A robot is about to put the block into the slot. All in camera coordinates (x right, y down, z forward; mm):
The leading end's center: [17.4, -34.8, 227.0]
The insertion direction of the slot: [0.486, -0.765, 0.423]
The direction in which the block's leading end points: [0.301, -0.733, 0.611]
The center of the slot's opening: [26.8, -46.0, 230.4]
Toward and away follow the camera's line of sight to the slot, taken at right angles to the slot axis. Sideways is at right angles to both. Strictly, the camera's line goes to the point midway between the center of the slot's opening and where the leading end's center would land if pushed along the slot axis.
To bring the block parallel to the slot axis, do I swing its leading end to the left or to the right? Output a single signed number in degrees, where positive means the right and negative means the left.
+8

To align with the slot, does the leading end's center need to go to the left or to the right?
Right

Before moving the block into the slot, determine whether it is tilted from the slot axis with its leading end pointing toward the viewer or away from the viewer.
Away
